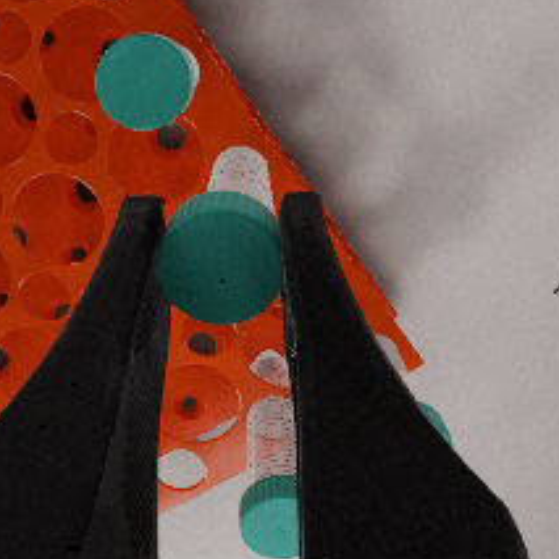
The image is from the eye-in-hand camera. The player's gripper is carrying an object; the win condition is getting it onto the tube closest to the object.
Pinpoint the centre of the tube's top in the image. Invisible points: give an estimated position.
(237, 225)

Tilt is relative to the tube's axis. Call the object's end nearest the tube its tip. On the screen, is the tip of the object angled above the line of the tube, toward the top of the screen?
Yes

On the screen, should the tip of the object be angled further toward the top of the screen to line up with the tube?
No

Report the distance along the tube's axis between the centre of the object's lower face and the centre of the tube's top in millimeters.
Unclear when looking along the axis: roughly 23 to 42 mm. A look from the side would settle it.

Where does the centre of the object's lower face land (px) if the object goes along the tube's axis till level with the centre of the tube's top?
(227, 207)

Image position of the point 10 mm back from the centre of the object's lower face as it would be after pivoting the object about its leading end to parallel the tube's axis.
(222, 263)

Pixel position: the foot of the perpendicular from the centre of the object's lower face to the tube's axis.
(235, 269)

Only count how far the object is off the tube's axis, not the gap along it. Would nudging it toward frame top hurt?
Yes

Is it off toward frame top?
Yes
